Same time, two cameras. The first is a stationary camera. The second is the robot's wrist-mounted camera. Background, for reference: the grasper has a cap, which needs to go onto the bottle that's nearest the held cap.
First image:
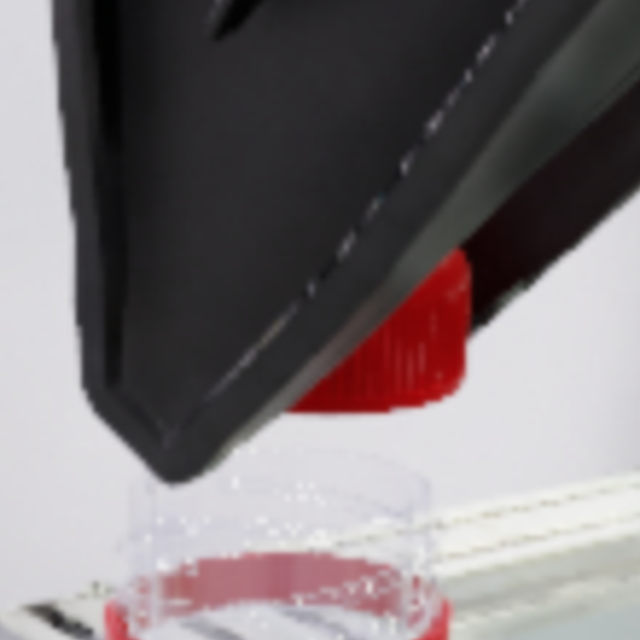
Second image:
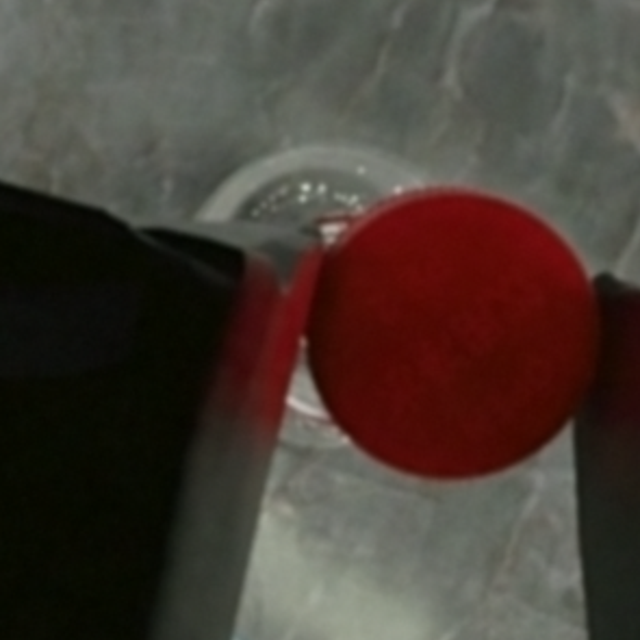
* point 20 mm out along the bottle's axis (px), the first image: (288, 248)
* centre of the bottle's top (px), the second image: (356, 338)
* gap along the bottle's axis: 8.4 mm

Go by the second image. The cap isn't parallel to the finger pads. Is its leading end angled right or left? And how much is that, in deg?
left, 0.7°
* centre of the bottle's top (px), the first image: (284, 485)

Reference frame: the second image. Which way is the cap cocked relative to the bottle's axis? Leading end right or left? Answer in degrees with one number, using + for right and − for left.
2.3
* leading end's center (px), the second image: (443, 323)
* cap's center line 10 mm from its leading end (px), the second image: (456, 341)
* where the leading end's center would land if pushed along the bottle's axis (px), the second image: (430, 315)
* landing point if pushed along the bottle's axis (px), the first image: (296, 456)
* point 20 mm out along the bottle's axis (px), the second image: (372, 366)
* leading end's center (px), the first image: (297, 363)

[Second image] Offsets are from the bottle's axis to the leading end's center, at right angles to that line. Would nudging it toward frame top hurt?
Yes

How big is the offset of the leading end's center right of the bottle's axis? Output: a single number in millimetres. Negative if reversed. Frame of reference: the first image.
0.9

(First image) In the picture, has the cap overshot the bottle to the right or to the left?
It has overshot to the right.
